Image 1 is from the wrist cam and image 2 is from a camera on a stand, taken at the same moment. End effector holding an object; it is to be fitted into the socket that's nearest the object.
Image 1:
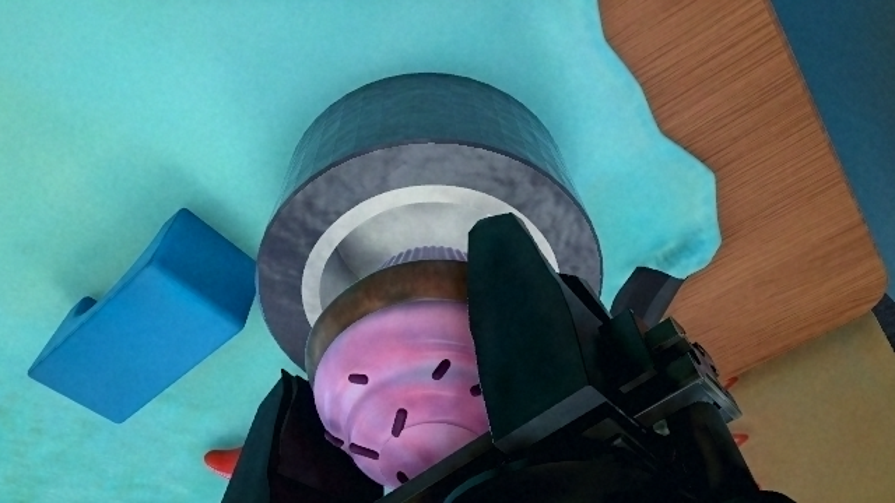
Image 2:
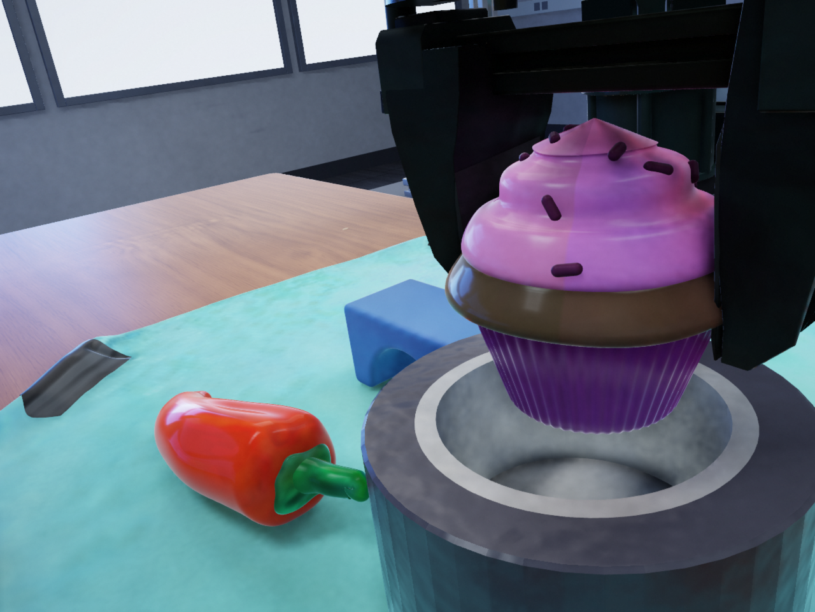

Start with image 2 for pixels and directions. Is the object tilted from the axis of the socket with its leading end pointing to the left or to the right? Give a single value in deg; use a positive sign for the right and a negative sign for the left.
-1
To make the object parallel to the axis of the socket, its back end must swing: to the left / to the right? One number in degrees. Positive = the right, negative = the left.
-1
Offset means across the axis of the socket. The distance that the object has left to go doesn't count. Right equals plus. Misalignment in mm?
3 mm
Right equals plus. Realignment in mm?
-3 mm
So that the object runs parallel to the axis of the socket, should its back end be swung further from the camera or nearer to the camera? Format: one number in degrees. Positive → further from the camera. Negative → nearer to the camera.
-1
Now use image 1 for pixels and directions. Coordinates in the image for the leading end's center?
[432, 297]
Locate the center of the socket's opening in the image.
[431, 298]
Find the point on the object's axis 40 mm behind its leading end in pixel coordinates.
[435, 433]
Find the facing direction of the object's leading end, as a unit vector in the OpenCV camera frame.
[-0.03, -0.56, 0.83]
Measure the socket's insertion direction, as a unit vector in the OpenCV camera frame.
[-0.05, -0.58, 0.82]
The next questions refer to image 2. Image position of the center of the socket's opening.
[576, 408]
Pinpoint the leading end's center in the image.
[590, 394]
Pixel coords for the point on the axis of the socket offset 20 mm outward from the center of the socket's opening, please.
[573, 312]
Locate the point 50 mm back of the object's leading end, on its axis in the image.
[593, 122]
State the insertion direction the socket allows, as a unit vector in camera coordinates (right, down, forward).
[0.12, 0.92, 0.37]
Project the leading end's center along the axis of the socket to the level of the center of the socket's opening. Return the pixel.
[590, 407]
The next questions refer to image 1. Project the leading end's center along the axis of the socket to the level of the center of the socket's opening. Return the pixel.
[432, 289]
